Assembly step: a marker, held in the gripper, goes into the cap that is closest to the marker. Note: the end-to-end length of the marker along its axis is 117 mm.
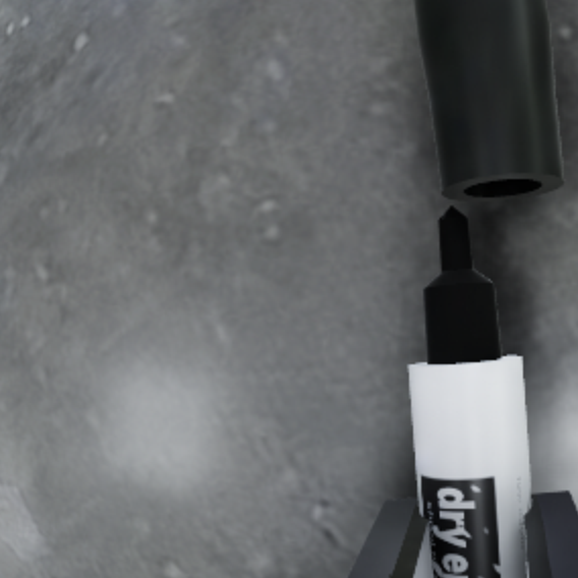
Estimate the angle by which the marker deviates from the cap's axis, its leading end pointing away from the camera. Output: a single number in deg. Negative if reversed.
0

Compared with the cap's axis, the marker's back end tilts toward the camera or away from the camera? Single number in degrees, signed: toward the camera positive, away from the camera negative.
0

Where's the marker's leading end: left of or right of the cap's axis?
Left

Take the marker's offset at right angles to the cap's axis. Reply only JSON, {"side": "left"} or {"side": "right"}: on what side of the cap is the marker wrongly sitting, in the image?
{"side": "left"}

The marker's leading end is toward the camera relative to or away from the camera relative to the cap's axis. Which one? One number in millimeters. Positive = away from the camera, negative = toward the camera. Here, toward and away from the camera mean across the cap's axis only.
1.2

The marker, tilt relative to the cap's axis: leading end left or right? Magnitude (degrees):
0 degrees
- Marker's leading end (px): [451, 205]
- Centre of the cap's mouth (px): [502, 188]
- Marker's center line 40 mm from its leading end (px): [474, 499]
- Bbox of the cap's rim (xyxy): [463, 178, 542, 197]
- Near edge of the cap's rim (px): [503, 179]
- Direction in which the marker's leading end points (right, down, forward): [-0.08, -1.00, 0.01]
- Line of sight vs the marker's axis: 79 degrees
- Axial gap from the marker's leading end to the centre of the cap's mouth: 1.4 mm
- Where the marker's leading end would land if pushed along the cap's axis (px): [450, 195]
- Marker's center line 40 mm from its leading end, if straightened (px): [475, 499]
